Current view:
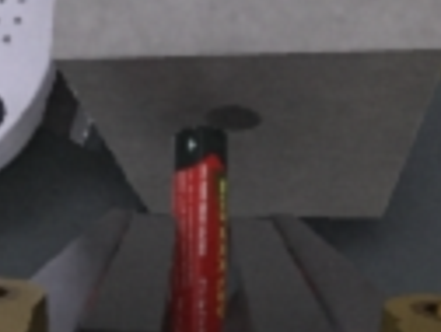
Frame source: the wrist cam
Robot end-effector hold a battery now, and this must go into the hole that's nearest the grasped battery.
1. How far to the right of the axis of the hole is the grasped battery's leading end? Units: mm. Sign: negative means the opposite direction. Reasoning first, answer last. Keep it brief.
Leading end at (200, 130), hole at (232, 118)
Gap along the axis ≈ 5.8 mm
Pushed straight in, it lands at (203, 99)
Its miss has a component of 31.0 px left
Scale that way ≈ 5.26 px/mm
Offset = 31.0 / 5.26 = 5.9 mm
Answer: -5.9
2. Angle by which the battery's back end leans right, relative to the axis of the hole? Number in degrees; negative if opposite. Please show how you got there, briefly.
Leading end at (200, 130)
30 mm back along its center line: (198, 292)
If it were straight, that would be at (188, 290)
The difference has a component of 9.3 px right
At about 5.41 px/mm, that's 9.3 / 5.41 = 1.7 mm
Its back end leans asin(1.7 / 30) = 3° that way, so its leading end points left
Answer: 3
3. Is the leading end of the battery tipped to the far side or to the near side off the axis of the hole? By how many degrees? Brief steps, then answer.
If it were straight, the battery would be seen about 67° from end-on
It's seen about 70° from end-on
Its back end leans 70 - 67 = 3° to the far side, so its leading end points to the near side
Answer: 3 degrees to the near side
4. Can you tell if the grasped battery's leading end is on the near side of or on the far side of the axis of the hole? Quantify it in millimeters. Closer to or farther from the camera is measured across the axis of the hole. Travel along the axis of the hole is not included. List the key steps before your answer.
Leading end at (200, 130), hole at (232, 118)
Gap along the axis ≈ 5.8 mm
Pushed straight in, it lands at (203, 99)
Its miss has a component of 18.4 px to the near side
Scale that way ≈ 2.39 px/mm
Offset = 18.4 / 2.39 = 7.7 mm
Answer: 7.7 mm to the near side
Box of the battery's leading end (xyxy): [173, 119, 228, 140]
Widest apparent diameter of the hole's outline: 57 px
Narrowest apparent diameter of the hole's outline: 25 px
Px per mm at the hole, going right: 5.1
